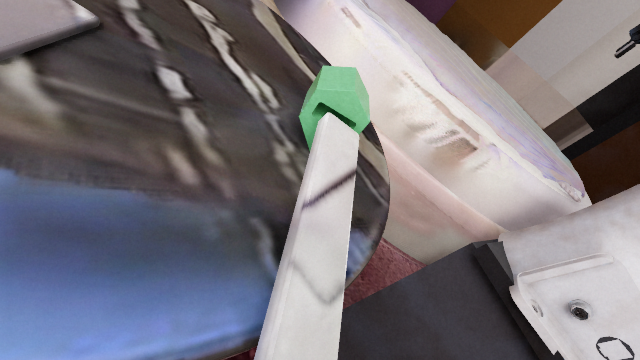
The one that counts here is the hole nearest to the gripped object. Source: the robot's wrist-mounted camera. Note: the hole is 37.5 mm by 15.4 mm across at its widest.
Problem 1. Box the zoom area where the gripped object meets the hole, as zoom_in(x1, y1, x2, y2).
zoom_in(240, 70, 430, 260)
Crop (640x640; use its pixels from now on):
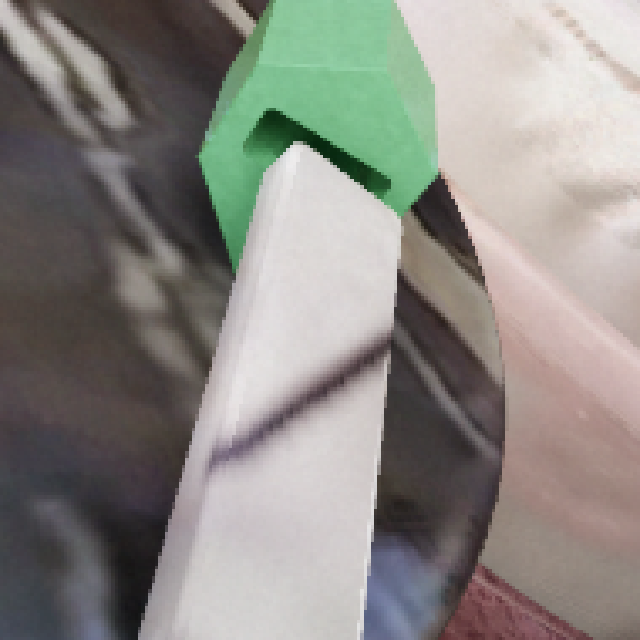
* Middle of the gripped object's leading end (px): [335, 192]
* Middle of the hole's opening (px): [316, 166]
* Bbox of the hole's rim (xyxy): [242, 108, 390, 219]
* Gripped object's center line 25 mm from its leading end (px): [323, 256]
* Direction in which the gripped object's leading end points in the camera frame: [0.16, -0.73, 0.67]
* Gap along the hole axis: 0.4 cm
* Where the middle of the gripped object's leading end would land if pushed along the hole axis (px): [336, 183]
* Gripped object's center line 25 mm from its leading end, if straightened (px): [328, 248]
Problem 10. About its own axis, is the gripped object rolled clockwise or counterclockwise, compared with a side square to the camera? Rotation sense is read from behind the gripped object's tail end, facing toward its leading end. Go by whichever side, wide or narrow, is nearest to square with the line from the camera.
Clockwise
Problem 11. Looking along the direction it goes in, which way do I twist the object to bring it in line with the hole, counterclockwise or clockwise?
Twist it 7.9° counterclockwise.
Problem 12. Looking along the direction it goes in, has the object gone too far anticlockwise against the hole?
No
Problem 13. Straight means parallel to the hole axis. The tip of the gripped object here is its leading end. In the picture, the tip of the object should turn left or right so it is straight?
left
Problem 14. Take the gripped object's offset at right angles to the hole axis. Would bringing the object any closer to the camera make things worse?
No
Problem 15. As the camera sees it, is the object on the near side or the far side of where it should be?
the far side
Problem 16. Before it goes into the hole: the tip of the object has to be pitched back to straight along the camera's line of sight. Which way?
Away from the lens
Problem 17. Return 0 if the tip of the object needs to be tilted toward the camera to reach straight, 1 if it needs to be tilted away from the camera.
1
